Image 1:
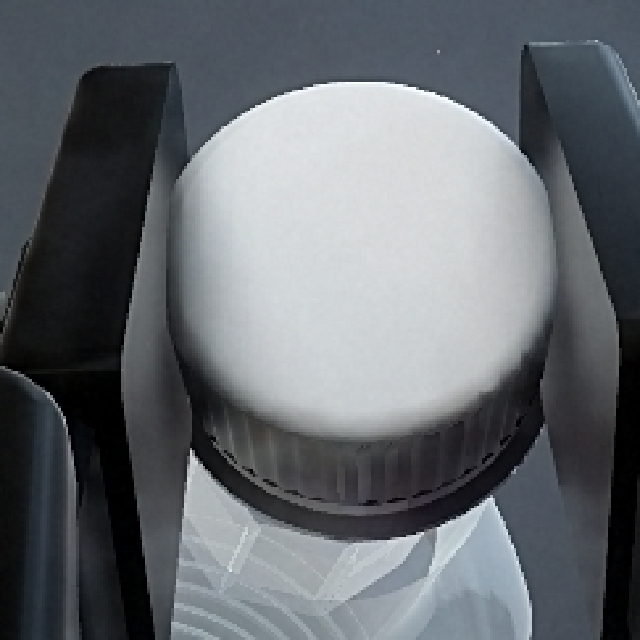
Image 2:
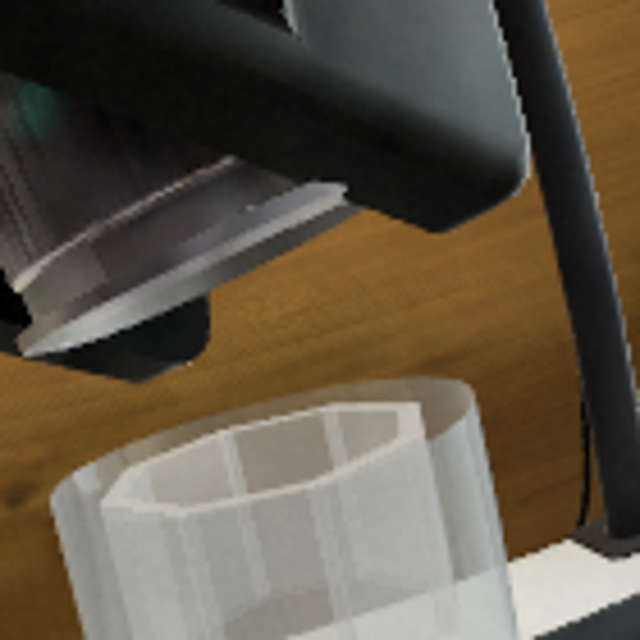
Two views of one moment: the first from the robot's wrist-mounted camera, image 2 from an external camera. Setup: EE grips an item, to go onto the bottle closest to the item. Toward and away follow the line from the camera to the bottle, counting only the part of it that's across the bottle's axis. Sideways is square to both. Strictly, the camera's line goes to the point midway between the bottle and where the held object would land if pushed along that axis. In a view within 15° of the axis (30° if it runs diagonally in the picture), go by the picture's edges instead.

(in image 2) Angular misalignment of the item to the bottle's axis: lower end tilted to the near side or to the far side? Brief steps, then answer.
If it were straight, the item would be seen about 86° from end-on
It's seen about 94° from end-on
Its top leans 94 - 86 = 8° to the far side, so its lower end points to the near side
Answer: Near side
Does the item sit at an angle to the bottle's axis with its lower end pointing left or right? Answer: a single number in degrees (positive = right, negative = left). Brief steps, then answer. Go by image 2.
Lower end at [228, 271]
10 mm back along its center line: [160, 128]
If it were straight, that would be at [188, 115]
The difference has a component of 30.0 px left
At about 15.83 px/mm, that's 30.0 / 15.83 = 1.9 mm
Its top leans asin(1.9 / 10) = 11° that way, so its lower end points right
Answer: 11
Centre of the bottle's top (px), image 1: [323, 427]
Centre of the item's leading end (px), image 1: [361, 354]
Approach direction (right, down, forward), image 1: [-0.24, 0.53, 0.81]
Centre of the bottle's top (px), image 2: [264, 453]
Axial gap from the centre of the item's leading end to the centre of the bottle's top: 11.8 mm
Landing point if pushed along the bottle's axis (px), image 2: [272, 451]
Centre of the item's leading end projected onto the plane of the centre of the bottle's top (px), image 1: [327, 422]
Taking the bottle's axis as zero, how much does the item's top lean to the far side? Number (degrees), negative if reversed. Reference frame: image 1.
-7
